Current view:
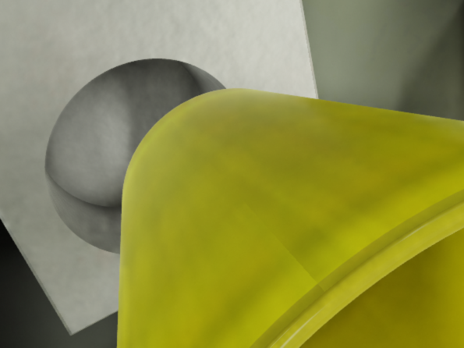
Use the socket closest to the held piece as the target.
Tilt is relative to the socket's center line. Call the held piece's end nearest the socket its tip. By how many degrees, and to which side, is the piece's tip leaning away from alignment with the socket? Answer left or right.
6 degrees, right

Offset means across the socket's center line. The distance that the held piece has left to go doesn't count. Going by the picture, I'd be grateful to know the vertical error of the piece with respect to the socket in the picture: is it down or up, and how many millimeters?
Up, 3.2 mm

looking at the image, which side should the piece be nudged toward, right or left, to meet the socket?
left
